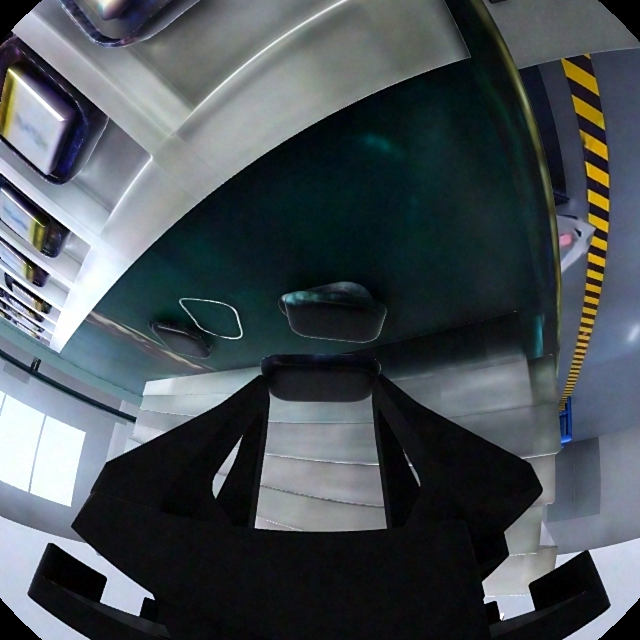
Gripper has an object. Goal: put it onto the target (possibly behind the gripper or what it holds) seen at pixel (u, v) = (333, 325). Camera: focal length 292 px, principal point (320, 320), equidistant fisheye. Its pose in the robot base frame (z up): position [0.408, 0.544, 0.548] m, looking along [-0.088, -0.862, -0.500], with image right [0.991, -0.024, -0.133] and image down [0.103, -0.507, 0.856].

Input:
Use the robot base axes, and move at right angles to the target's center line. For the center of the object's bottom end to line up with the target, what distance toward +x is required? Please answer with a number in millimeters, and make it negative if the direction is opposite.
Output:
2.3
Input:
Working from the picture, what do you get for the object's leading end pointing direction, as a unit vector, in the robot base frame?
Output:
[-0.11, -0.14, -0.98]
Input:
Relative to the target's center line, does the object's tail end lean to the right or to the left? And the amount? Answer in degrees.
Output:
6° right
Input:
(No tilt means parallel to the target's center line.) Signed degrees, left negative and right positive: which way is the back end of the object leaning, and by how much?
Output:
+6°
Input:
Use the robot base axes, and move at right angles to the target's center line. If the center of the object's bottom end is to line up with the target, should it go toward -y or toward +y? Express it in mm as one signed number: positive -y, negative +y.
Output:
6.3
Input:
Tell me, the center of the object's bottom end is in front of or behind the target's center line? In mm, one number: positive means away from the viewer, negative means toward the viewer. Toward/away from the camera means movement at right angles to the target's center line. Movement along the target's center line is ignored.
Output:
-6.2
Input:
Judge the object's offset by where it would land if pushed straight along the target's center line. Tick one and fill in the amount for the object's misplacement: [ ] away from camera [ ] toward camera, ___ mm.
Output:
Toward camera, 6.2 mm
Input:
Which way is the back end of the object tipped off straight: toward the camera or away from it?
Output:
The back end is tipped toward the camera.
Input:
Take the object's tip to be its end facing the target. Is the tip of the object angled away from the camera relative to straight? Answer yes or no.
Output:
yes
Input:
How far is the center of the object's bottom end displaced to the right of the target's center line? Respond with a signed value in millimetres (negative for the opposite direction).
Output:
-2.7
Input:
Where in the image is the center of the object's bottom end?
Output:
(320, 379)
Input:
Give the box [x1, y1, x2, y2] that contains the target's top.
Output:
[284, 299, 385, 345]
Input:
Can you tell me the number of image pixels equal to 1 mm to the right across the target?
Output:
2.1
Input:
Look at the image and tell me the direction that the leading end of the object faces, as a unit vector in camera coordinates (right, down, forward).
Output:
[0.03, -0.78, 0.62]
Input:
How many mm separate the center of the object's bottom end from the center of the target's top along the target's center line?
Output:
29.2 mm
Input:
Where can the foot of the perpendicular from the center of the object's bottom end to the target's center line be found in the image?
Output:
(326, 384)
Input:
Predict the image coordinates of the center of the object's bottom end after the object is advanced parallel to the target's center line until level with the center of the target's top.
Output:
(329, 317)
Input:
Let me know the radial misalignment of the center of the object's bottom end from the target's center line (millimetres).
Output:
6.7
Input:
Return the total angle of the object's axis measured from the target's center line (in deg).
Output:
10
